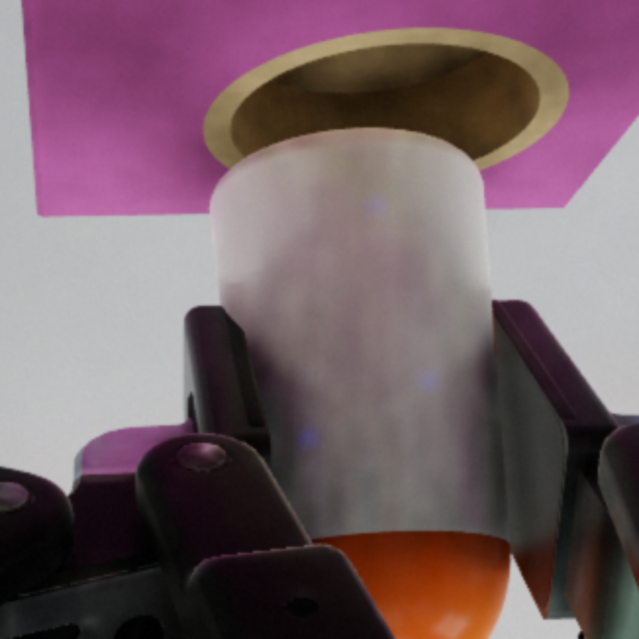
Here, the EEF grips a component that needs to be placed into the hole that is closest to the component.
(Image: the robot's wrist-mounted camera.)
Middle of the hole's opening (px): (382, 120)
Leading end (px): (342, 180)
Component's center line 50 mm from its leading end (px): (381, 587)
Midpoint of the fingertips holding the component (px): (348, 374)
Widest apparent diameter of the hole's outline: 311 px
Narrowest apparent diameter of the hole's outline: 135 px
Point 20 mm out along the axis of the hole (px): (399, 277)
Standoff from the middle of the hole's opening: 4 mm
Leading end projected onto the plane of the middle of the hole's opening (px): (340, 152)

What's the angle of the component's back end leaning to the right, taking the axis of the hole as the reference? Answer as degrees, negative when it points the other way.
0

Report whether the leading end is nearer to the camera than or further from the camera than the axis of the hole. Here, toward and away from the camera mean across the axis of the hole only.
Further

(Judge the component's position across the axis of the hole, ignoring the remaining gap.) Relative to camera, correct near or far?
Near

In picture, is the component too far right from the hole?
No
